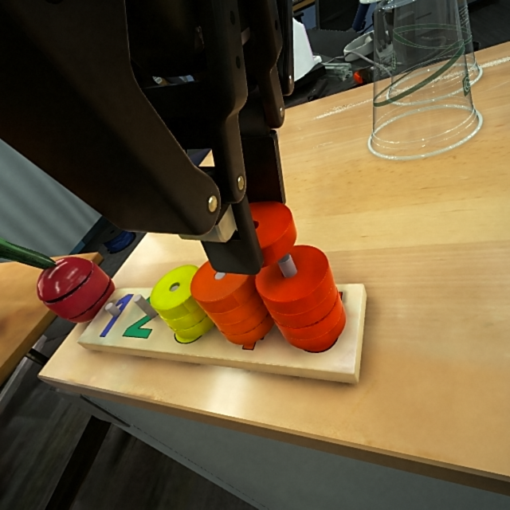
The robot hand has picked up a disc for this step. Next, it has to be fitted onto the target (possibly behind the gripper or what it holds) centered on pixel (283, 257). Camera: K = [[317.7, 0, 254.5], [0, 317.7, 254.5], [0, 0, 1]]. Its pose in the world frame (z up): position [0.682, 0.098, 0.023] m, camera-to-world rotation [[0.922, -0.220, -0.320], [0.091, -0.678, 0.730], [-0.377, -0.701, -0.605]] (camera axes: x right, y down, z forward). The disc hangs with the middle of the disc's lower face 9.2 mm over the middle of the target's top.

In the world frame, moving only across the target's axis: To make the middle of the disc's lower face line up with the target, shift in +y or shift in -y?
-y

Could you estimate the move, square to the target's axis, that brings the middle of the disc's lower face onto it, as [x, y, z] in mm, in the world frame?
[9.2, -4.0, 0.0]

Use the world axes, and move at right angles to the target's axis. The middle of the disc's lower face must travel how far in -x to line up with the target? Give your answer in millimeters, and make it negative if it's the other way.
-9

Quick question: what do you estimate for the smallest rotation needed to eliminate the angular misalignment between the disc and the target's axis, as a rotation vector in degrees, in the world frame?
[0, -5, 0]

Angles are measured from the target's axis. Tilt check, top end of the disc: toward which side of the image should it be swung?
Left

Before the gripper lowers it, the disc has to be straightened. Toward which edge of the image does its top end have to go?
Left

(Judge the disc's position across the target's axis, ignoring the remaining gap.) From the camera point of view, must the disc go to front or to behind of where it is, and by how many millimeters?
To front, 7 mm

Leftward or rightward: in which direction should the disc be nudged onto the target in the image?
Rightward

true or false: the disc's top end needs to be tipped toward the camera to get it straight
false

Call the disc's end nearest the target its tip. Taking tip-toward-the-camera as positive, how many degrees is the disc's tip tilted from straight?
-2 degrees

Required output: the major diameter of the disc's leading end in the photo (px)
80 px

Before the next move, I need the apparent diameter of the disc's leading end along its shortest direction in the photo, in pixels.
48 px

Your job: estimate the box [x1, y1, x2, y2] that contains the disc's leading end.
[220, 217, 297, 271]

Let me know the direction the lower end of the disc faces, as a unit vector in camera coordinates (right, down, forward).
[0.30, 0.71, 0.63]

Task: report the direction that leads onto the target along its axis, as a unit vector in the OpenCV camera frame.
[0.38, 0.70, 0.60]

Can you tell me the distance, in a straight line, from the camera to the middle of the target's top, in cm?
14.7 cm

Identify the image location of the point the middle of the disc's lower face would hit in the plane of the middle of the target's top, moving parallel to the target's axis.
[265, 255]

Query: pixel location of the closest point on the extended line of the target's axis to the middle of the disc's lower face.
[276, 243]

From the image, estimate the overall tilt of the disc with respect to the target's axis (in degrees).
5 degrees
